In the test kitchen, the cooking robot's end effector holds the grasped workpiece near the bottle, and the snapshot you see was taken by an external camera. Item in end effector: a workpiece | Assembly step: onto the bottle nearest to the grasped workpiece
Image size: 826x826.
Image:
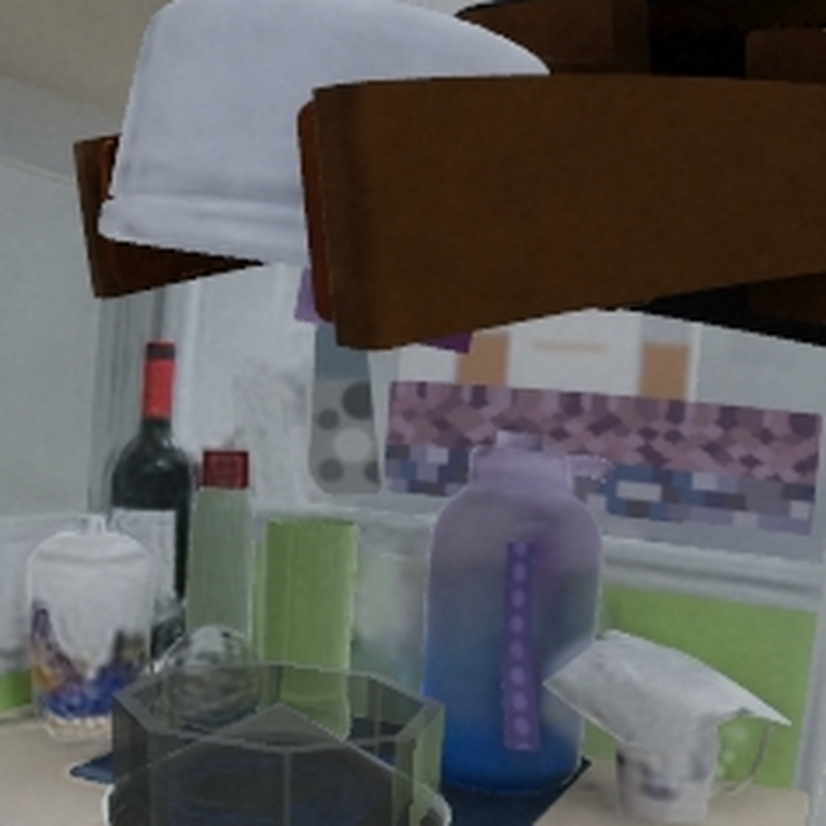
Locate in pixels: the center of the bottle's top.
x=280, y=699

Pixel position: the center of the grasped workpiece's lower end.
x=312, y=264

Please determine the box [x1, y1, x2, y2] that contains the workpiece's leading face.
[96, 235, 526, 299]

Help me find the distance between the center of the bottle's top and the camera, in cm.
7.6 cm

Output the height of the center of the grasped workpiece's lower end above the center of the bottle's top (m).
0.0316 m

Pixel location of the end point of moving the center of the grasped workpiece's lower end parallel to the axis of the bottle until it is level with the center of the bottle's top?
x=284, y=705

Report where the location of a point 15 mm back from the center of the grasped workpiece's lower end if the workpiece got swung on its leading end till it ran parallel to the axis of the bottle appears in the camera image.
x=335, y=65

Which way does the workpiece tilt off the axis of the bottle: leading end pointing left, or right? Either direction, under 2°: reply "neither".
Left

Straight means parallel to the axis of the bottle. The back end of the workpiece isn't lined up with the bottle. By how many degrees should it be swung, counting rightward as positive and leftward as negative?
-4°

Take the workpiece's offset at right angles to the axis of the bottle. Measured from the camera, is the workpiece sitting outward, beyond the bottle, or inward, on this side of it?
Inward

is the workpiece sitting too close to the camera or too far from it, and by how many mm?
too close to the camera, 1.7 mm

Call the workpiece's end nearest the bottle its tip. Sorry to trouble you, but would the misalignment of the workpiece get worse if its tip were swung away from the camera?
Yes

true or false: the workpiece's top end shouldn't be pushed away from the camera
false
